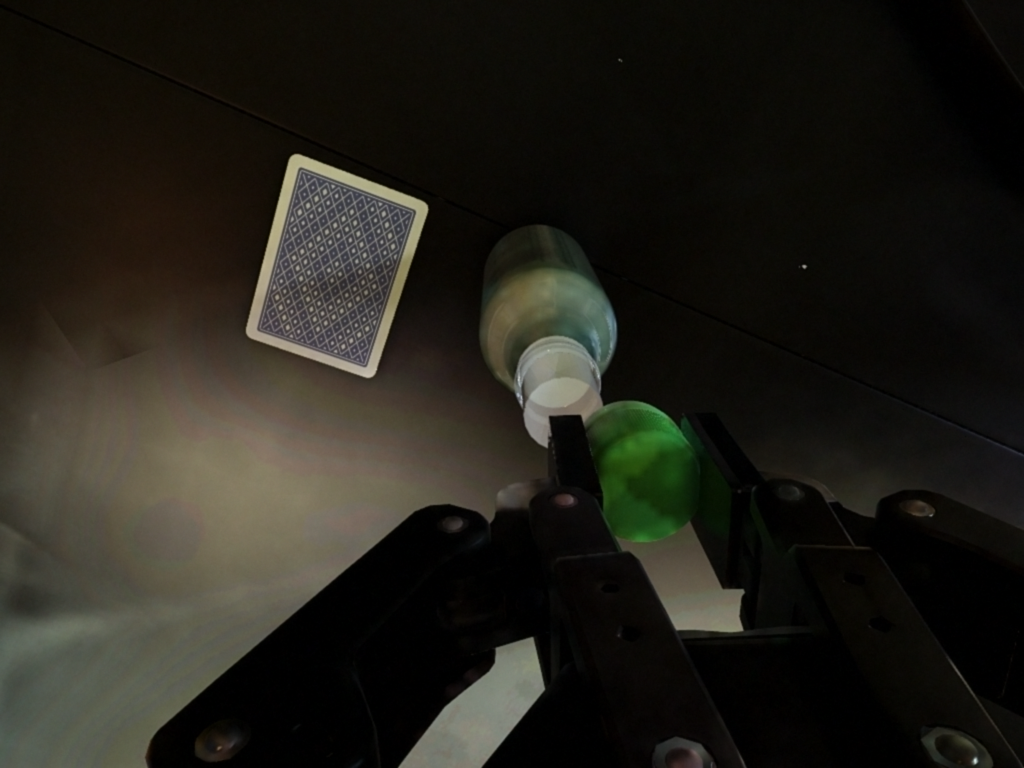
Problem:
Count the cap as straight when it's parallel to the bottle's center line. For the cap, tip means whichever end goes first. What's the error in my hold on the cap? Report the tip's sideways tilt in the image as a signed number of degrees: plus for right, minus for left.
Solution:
-3°
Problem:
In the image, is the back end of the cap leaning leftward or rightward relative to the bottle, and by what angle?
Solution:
Rightward, 3°
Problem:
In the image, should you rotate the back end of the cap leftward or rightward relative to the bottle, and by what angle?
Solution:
Leftward, 3°
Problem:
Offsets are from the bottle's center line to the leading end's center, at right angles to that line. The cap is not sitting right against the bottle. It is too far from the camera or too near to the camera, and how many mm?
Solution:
Too far from the camera, by 4 mm.
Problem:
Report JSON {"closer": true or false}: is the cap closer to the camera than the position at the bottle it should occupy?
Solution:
{"closer": false}
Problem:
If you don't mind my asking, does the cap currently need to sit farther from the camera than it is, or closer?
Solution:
closer
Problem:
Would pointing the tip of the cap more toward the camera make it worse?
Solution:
No
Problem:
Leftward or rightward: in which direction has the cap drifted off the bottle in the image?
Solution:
Rightward
